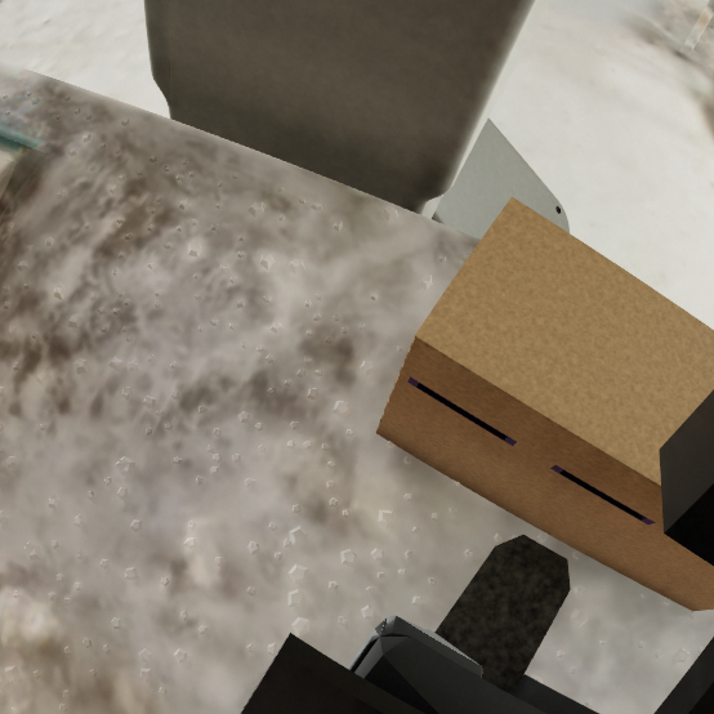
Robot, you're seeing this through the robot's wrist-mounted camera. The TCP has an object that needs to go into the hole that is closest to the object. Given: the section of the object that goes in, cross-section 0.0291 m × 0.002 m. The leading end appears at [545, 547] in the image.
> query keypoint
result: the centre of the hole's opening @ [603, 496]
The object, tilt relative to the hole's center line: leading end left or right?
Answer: right
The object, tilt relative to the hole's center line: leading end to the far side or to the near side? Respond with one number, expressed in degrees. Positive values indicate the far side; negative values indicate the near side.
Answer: 0
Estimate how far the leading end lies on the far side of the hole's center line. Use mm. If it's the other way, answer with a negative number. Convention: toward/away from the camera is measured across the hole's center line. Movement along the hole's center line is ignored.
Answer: 10.0
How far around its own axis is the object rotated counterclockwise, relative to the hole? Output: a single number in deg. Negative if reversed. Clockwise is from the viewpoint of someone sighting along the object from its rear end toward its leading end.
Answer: 20
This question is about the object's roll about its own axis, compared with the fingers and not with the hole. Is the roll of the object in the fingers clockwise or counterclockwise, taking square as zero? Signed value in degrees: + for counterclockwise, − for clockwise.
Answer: 22
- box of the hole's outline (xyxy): [559, 470, 646, 520]
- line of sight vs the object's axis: 75 degrees
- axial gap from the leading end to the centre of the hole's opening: 20.2 mm
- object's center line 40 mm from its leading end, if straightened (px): [491, 662]
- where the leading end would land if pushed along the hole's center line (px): [570, 493]
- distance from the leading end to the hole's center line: 14.1 mm
